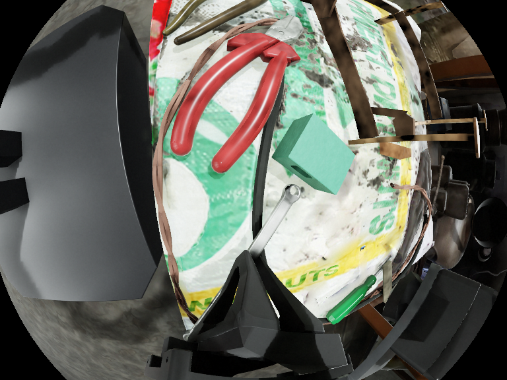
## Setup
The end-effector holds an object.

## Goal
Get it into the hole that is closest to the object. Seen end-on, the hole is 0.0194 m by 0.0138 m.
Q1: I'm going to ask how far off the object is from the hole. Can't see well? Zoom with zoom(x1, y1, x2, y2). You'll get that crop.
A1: zoom(260, 130, 380, 250)
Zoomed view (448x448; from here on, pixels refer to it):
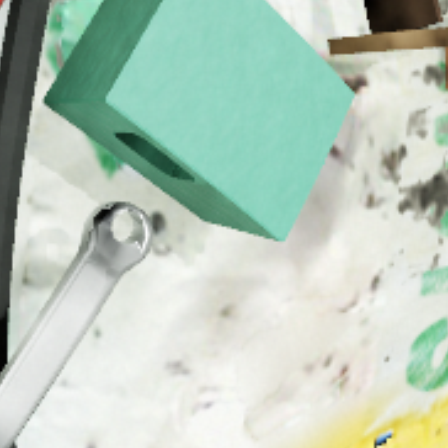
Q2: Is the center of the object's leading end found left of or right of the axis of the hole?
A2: Right
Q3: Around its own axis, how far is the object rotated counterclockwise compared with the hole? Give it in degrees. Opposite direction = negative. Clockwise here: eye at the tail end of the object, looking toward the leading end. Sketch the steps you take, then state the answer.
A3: Across its leading end, its midline runs from [118, 195] to [151, 217]
Matched to the hole, that would run from [120, 195] to [149, 216]
So it's rolled about 15° counterclockwise
Answer: 15
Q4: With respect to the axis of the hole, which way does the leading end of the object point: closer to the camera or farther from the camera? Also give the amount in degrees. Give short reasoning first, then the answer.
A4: If it were straight, the object would be seen about 81° from end-on
It's seen about 83° from end-on
Its tail end leans 83 - 81 = 2° farther from the camera, so its leading end points closer to the camera
Answer: Closer, 2 degrees
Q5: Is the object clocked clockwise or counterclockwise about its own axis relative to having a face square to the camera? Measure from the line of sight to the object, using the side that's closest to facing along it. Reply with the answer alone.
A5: Clockwise
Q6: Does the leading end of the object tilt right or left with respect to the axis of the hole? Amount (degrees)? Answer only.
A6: Right, 1 degree
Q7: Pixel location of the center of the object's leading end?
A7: [135, 206]
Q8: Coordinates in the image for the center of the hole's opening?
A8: [153, 156]
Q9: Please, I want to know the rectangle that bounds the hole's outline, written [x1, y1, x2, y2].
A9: [107, 131, 201, 182]
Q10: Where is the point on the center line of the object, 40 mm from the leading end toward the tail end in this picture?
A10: [32, 369]
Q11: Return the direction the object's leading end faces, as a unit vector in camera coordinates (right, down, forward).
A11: [0.53, -0.85, -0.02]
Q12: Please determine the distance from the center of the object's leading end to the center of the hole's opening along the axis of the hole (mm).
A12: 12.9 mm
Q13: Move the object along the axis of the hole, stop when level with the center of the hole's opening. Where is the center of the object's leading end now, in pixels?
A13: [165, 153]
